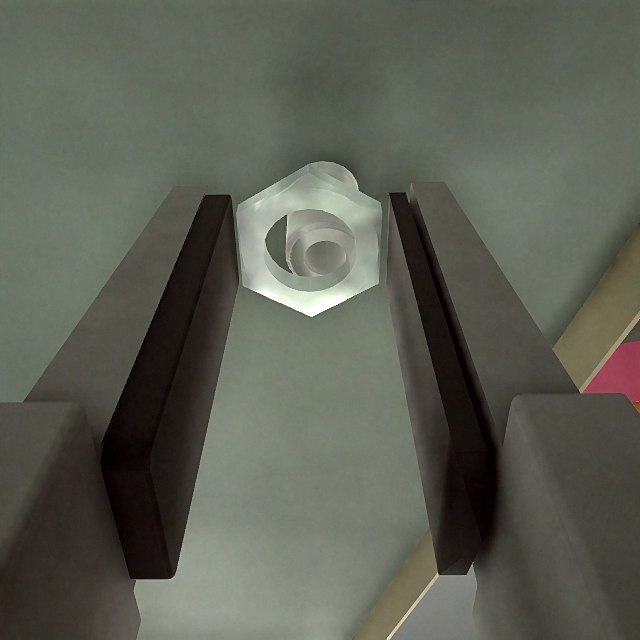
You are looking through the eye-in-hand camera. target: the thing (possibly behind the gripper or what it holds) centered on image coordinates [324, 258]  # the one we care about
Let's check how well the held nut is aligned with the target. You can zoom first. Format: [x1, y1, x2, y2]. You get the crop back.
[170, 50, 440, 320]
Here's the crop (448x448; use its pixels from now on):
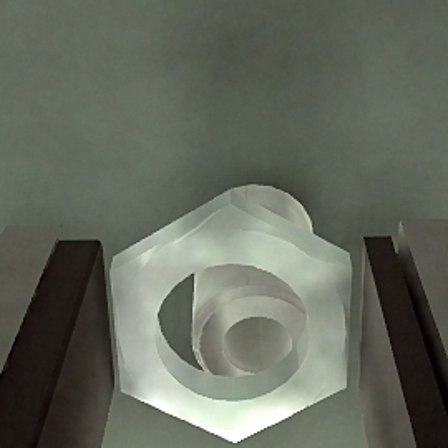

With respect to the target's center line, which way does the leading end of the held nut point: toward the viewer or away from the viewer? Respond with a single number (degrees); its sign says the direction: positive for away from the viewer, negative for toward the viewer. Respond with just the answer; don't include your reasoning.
7

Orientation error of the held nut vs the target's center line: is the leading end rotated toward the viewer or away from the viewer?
Away

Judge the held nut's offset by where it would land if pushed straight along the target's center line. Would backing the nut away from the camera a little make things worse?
No

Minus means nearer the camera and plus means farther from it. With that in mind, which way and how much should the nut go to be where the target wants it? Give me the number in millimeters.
+6.5 mm

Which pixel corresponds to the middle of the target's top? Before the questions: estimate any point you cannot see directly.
(256, 345)

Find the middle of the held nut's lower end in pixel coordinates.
(232, 312)

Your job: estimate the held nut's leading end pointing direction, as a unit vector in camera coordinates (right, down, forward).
[-0.01, -0.57, 0.82]

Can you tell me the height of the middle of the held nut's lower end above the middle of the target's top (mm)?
4.6

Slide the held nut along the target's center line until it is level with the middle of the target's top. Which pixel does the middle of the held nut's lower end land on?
(232, 279)
